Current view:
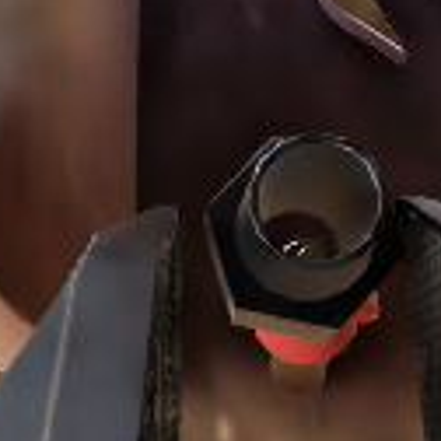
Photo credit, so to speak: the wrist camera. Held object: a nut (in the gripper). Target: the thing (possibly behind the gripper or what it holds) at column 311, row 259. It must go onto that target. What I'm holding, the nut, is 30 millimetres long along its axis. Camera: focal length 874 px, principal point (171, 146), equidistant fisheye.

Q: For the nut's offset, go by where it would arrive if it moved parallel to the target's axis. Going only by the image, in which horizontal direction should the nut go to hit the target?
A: Rightward
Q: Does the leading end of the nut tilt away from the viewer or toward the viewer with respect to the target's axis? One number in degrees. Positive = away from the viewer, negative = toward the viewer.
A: +14
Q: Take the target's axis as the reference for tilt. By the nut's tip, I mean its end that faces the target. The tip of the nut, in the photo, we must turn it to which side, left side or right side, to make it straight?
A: right
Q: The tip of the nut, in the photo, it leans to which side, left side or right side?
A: left
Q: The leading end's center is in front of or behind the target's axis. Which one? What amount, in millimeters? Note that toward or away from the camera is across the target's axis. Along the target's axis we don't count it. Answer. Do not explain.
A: 4.8 mm in front
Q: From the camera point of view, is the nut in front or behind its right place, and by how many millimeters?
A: In front, 4.8 mm
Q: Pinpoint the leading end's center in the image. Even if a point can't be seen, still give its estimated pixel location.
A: (295, 257)
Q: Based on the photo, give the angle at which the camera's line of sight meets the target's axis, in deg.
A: 25
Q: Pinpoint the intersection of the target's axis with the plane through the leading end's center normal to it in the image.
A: (314, 227)
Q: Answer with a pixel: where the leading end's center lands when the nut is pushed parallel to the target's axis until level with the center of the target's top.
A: (292, 287)
